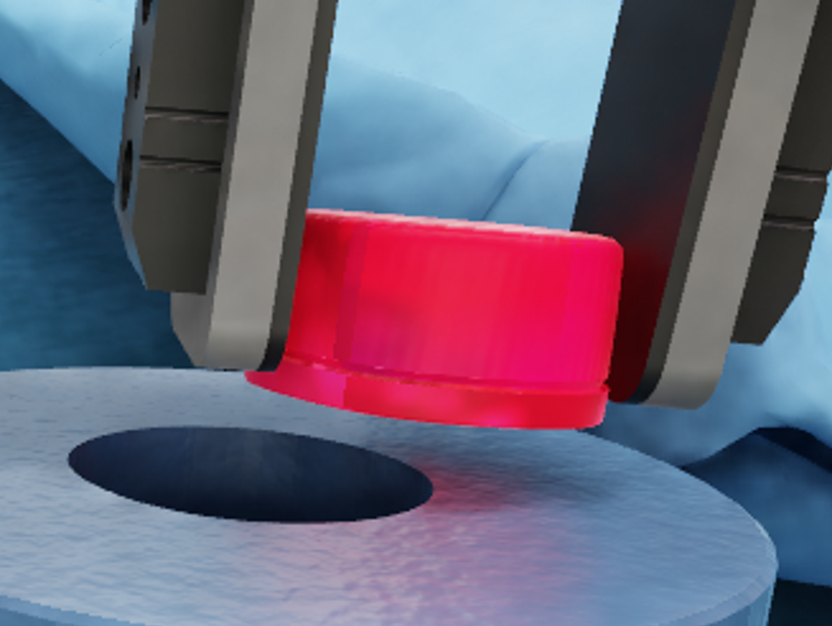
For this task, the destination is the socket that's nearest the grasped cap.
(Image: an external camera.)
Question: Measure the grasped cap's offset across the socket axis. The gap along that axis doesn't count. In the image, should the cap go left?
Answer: Yes

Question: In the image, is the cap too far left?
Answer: No

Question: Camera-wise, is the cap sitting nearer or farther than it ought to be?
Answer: farther

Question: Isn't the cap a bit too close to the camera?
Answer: No

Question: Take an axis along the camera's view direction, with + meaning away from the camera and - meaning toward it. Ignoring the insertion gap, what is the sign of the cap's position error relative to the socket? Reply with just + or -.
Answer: +

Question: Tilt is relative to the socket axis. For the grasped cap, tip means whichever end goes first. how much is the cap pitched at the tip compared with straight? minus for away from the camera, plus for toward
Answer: +5.5°

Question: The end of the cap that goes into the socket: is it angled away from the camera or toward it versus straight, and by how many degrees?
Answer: Toward the camera, 5.5°

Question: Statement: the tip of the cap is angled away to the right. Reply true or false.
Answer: false
